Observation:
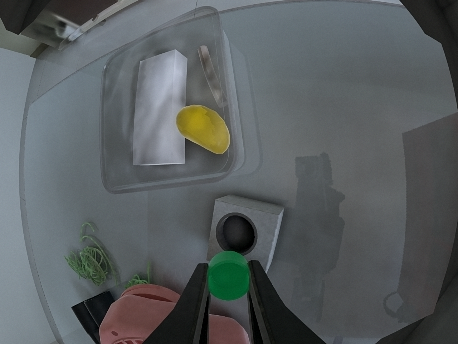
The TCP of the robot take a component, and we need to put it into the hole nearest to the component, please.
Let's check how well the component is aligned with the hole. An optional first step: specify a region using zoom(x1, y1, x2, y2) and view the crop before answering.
zoom(180, 190, 320, 330)
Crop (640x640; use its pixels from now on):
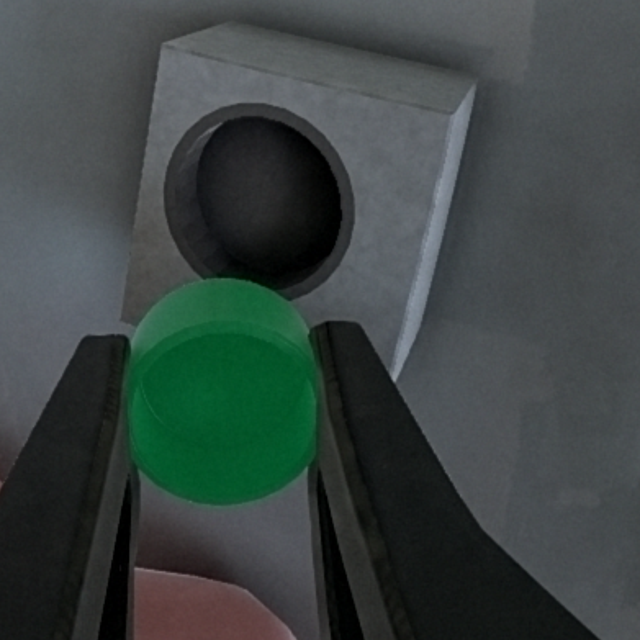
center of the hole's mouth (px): (256, 206)
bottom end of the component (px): (221, 367)
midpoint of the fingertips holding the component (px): (221, 360)
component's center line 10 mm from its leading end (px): (223, 409)
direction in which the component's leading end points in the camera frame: [-0.02, 0.00, 1.00]
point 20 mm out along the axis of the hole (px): (196, 257)
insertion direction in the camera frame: [0.36, -0.02, 0.93]
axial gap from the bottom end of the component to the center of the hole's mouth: 23.2 mm
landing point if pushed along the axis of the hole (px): (285, 291)
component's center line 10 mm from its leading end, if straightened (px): (185, 407)

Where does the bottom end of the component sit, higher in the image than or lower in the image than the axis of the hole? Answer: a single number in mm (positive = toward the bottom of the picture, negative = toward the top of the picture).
11.5

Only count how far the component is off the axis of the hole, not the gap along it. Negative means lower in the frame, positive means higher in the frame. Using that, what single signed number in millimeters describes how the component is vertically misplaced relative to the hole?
-11.5 mm

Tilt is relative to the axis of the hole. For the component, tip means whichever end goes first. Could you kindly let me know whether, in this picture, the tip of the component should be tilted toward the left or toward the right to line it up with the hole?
The tip should be tilted toward the right.
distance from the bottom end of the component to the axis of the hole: 12.3 mm
